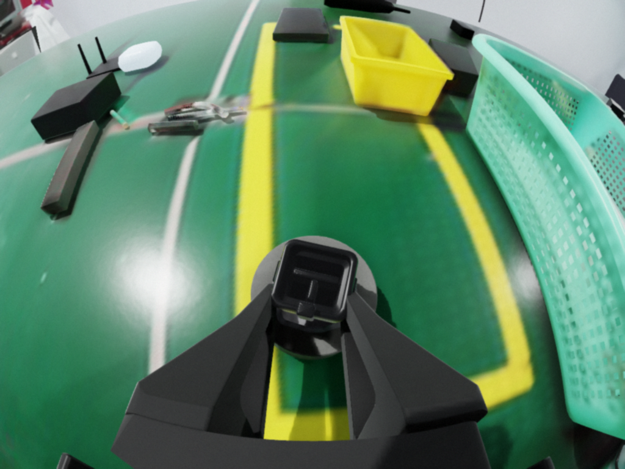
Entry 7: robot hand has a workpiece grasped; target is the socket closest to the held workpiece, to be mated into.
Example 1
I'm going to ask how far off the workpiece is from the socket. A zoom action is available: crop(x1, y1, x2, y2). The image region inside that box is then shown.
crop(230, 210, 390, 370)
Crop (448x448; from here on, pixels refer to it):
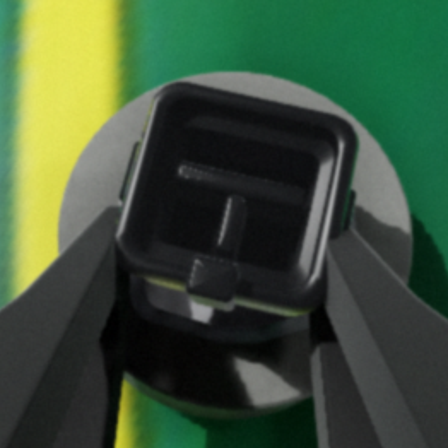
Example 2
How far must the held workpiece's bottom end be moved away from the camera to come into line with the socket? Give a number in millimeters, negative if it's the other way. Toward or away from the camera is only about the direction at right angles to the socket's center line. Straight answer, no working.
0.7
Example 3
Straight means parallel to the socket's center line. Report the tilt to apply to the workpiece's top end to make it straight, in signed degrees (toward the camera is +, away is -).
-7.4°
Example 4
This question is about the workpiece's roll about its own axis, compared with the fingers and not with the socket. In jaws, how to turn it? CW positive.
-13.3°
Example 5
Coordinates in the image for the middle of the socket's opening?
(238, 228)
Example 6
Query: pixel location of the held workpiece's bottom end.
(239, 225)
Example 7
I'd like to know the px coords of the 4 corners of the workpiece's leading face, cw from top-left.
(179, 134), (336, 170), (303, 320), (138, 280)
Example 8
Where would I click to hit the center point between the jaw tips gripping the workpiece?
(219, 236)
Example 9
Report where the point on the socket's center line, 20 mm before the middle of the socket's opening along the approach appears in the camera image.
(248, 186)
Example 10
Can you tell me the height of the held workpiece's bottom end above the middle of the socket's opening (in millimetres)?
3.8 mm
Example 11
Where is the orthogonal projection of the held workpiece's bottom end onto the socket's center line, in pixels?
(240, 221)
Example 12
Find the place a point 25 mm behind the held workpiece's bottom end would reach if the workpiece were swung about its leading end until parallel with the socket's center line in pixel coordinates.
(253, 168)
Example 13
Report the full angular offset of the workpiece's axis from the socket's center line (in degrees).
8.2°
